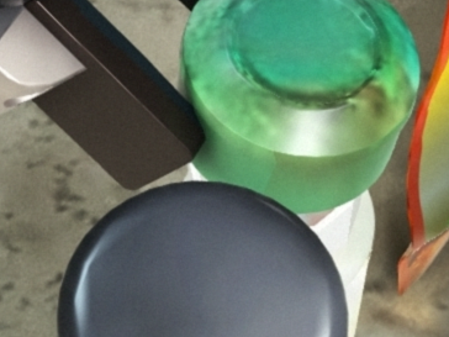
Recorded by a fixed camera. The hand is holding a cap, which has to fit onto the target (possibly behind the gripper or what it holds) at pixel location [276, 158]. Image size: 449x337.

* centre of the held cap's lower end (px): (283, 120)
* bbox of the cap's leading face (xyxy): [172, 29, 393, 215]
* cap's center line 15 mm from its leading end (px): (298, 70)
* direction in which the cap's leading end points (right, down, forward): [-0.16, 0.50, 0.85]
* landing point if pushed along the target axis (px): (278, 189)
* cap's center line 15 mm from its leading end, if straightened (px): (286, 79)

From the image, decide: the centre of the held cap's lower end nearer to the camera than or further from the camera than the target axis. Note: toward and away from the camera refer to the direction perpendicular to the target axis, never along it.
nearer

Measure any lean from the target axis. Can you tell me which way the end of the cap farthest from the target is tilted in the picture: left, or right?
Right

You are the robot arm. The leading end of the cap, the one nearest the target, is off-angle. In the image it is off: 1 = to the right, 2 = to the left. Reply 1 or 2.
2

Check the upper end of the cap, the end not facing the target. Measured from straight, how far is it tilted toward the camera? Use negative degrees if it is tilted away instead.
-8°

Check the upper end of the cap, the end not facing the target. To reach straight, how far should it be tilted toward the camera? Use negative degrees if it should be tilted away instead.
8°
